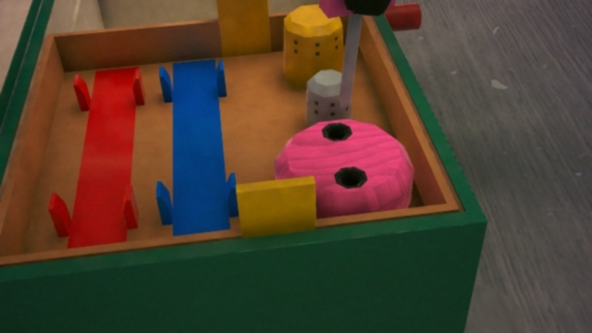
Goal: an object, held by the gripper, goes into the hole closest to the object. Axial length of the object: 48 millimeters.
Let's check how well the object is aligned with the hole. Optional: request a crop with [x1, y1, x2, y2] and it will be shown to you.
[270, 20, 400, 150]
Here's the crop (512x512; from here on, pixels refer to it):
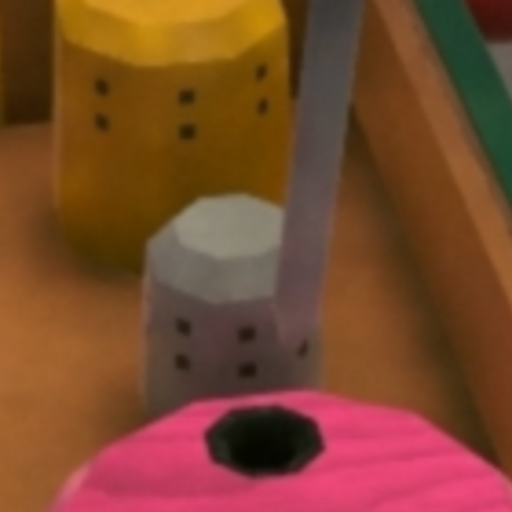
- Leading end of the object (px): [291, 345]
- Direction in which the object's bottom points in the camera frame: [-0.05, 0.72, 0.69]
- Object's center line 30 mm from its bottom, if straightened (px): [297, 26]
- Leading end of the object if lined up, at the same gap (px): [265, 350]
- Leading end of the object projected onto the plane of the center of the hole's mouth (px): [289, 435]
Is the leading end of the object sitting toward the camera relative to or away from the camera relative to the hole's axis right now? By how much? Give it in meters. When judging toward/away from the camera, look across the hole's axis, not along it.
Away, 0.0008 m
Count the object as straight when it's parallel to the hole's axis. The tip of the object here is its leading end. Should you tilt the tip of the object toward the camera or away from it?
toward
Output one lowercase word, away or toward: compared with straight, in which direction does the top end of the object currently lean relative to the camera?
toward
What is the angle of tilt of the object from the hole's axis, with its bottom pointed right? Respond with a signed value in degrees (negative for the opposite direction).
-5
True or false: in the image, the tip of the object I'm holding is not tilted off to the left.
False
